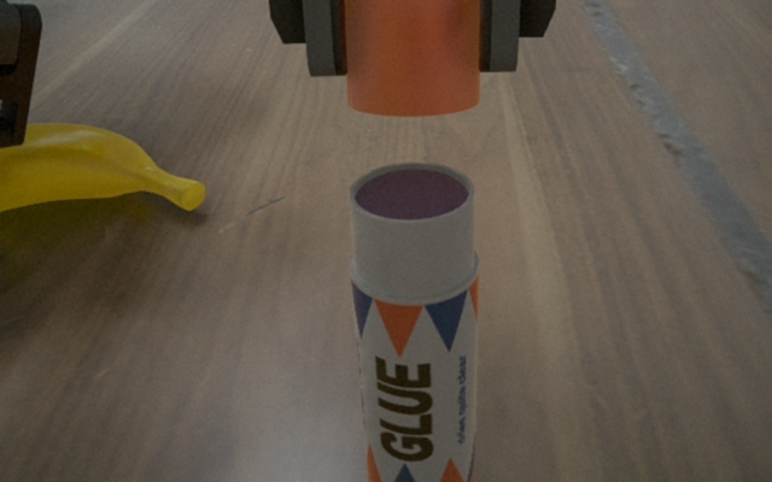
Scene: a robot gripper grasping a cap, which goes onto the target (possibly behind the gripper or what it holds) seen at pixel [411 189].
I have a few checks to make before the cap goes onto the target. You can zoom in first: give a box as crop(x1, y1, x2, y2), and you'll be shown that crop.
crop(220, 0, 620, 400)
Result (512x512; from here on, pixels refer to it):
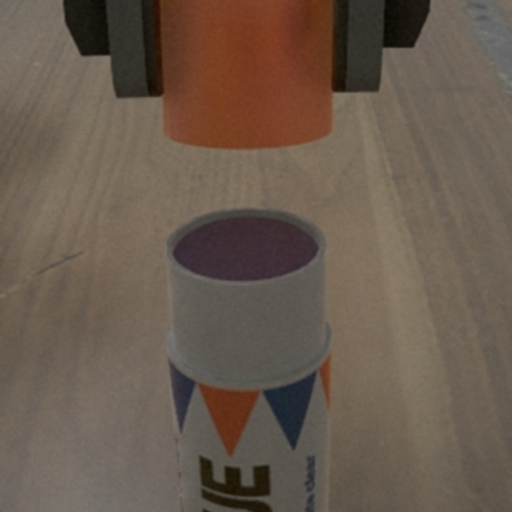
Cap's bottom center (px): (247,129)
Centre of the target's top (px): (245,242)
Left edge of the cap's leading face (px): (163,131)
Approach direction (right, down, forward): [0.05, 0.85, 0.53]
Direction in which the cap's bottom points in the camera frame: [0.02, 0.92, 0.38]
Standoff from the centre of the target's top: 12.0 mm
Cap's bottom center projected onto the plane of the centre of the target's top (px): (249,197)

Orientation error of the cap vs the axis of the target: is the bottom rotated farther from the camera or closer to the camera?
Closer

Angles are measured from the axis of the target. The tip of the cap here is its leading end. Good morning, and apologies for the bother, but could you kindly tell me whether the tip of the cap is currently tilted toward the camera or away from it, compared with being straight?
Toward

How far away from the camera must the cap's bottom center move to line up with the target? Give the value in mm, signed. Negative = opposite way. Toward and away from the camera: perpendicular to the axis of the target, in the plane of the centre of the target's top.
-15.8

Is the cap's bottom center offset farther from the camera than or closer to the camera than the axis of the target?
Farther

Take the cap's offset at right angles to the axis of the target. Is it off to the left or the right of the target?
right

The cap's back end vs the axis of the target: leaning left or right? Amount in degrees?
1° right

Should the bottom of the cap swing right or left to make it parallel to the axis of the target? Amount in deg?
1° right
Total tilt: 10°
